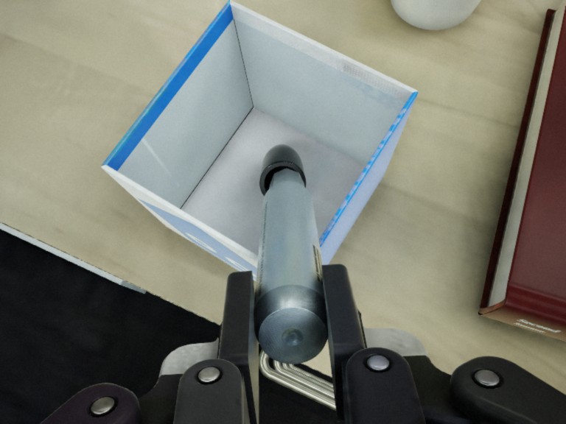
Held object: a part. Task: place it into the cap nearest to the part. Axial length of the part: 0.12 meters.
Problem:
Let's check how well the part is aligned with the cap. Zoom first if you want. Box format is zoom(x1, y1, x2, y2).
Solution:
zoom(230, 140, 330, 240)
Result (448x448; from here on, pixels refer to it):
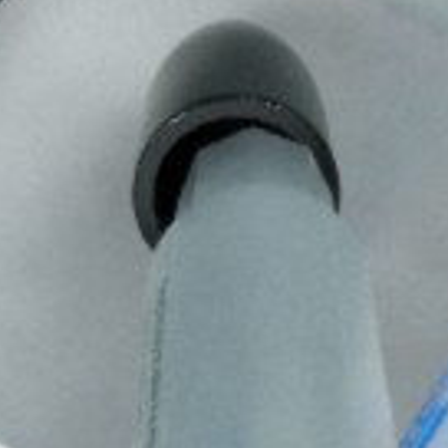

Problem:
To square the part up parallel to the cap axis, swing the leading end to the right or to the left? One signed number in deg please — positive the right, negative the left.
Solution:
-1

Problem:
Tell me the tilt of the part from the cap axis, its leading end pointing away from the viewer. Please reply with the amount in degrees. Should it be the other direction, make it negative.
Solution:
-1
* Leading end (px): [254, 201]
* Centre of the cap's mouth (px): [236, 197]
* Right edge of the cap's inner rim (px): [321, 193]
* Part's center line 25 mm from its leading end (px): [257, 287]
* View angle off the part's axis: 19°
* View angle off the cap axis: 18°
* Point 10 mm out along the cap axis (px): [238, 228]
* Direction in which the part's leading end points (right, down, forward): [0.00, -0.38, 0.92]
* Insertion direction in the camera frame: [-0.01, -0.37, 0.93]
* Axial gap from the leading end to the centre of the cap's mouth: 0.06 cm
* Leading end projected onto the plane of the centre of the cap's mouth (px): [254, 199]
